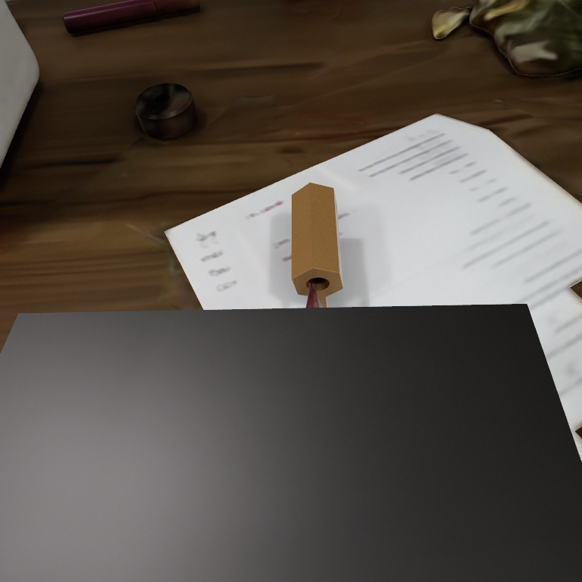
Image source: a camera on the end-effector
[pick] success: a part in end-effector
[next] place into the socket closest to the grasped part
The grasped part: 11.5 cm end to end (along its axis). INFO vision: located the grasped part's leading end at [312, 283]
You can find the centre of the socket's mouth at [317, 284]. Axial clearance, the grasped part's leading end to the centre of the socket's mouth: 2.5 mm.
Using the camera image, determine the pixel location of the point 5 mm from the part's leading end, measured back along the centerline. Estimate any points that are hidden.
[312, 293]
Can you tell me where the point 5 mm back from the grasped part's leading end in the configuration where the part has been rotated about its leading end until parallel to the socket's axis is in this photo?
[312, 292]
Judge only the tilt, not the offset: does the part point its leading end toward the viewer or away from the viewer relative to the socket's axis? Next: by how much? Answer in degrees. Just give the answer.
Toward, 4 deg
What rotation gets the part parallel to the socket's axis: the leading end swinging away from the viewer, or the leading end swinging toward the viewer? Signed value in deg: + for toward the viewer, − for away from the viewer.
-4
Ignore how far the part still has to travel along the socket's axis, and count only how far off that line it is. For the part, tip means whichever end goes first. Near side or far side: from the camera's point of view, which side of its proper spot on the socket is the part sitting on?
Near side
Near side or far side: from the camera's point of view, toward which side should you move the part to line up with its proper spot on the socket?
Far side
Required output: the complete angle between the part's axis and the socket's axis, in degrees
4 deg
